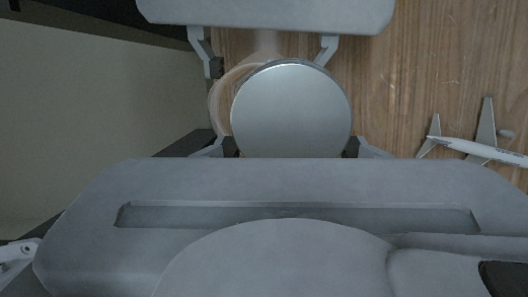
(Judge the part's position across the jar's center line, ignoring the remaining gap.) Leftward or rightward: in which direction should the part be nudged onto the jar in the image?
Leftward
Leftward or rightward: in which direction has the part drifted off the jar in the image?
Rightward
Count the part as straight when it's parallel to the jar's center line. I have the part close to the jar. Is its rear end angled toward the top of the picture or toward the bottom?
Bottom
